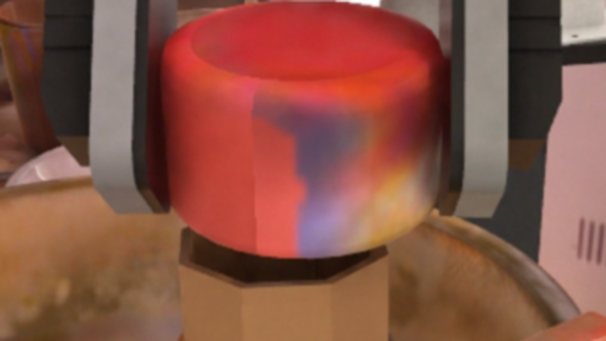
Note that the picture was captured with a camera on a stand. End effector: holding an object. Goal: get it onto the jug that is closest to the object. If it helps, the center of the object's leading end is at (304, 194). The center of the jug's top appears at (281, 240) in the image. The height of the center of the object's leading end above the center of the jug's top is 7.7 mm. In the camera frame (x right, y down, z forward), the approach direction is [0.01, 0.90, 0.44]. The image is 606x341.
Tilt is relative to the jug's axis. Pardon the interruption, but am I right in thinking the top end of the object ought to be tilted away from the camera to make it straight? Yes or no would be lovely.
Yes
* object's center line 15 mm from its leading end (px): (302, 90)
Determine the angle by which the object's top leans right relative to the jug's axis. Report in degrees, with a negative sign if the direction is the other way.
-0.1
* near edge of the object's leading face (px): (307, 263)
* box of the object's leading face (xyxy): [170, 138, 437, 263]
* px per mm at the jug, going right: 7.2
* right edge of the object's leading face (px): (438, 191)
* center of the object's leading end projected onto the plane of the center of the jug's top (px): (305, 247)
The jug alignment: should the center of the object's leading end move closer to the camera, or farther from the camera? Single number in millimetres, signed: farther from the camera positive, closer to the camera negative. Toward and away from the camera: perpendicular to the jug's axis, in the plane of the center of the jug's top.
2.5
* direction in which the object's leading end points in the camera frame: [0.01, 0.85, 0.53]
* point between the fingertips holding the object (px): (302, 153)
